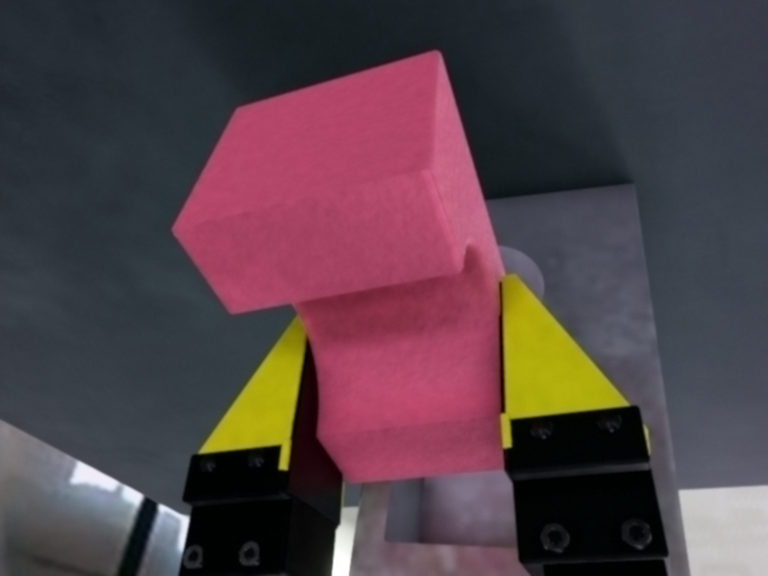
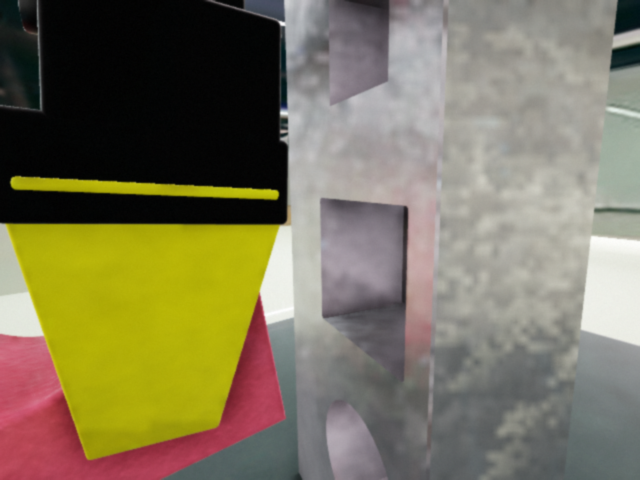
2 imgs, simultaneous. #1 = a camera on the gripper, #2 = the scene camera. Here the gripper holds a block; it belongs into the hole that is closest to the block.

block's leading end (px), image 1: [439, 404]
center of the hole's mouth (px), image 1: [471, 469]
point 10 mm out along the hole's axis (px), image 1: [464, 453]
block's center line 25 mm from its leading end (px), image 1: [408, 336]
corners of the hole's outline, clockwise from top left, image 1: [401, 404], [553, 401], [557, 550], [383, 541]
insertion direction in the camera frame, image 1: [0.29, 0.61, 0.74]
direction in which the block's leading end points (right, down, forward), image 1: [0.33, 0.70, 0.63]
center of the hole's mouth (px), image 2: [354, 275]
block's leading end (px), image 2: [239, 303]
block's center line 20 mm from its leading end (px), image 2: [148, 331]
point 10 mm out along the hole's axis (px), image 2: [322, 279]
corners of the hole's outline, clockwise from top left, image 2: [320, 197], [408, 206], [404, 384], [322, 317]
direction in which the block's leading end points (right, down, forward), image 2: [0.87, -0.22, 0.44]
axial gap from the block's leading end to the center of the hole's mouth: 33 mm
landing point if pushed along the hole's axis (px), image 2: [357, 284]
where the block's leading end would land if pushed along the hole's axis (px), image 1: [465, 461]
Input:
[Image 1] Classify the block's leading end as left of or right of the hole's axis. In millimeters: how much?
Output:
0 mm
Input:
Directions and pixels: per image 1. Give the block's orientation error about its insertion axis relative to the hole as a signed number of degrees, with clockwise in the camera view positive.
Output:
-5°
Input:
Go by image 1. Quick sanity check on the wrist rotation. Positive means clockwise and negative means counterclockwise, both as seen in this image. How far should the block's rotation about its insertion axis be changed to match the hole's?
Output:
5°
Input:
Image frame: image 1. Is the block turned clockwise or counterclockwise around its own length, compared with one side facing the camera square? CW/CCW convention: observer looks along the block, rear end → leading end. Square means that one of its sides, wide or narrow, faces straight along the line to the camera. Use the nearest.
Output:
clockwise
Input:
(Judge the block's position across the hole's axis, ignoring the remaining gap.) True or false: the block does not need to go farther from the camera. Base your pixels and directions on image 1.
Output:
True
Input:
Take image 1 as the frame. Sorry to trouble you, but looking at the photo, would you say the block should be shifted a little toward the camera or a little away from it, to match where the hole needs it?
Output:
toward
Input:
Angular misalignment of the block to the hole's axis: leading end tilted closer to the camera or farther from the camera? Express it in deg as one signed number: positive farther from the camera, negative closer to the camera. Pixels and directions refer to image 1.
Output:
-8
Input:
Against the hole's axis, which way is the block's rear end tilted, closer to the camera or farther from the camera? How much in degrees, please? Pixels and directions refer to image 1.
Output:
8° farther
